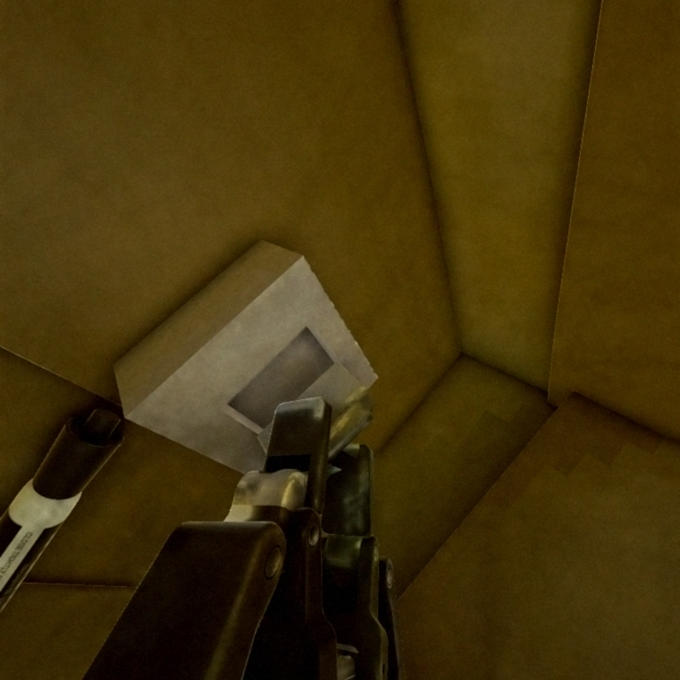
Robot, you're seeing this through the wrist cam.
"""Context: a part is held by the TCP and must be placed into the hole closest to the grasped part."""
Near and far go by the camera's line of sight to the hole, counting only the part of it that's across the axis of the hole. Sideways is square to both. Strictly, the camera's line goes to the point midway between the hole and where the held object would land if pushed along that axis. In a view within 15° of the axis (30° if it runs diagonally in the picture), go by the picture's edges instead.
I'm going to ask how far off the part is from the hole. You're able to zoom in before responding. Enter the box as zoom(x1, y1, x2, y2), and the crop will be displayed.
zoom(120, 260, 420, 560)
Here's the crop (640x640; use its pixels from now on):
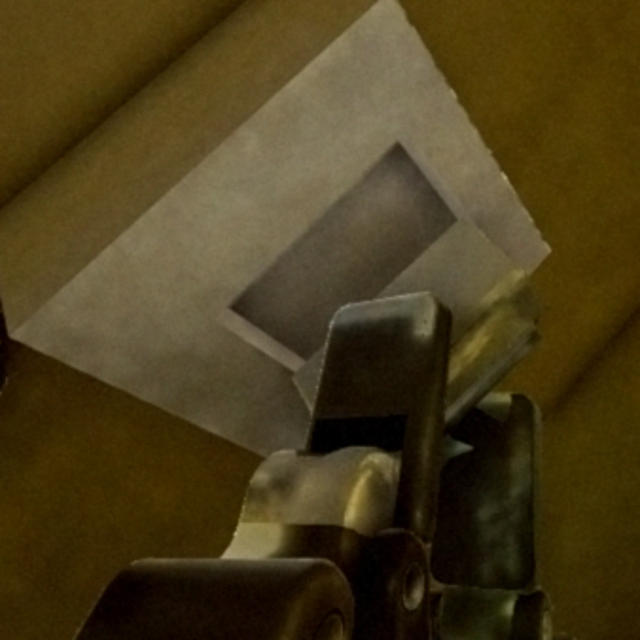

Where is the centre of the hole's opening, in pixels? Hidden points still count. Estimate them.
(379, 282)

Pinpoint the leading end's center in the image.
(426, 338)

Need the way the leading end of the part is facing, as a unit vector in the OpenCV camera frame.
[-0.57, -0.45, 0.69]

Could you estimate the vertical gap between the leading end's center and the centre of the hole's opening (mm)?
2.3 mm

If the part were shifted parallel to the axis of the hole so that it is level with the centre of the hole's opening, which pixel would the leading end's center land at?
(420, 332)

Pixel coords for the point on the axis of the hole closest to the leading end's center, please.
(385, 288)

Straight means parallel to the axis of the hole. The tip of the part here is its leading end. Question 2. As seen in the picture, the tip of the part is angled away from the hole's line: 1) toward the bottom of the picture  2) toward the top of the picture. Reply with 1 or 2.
2

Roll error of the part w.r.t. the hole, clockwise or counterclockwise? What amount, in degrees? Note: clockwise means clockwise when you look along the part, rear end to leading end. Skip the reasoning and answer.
0 degrees

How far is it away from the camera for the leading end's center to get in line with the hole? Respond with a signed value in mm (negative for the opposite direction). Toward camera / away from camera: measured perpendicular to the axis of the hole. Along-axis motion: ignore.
-19.7

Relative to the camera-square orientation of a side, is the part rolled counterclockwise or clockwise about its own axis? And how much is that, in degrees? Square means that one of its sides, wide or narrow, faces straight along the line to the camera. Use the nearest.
Counterclockwise, 4 degrees
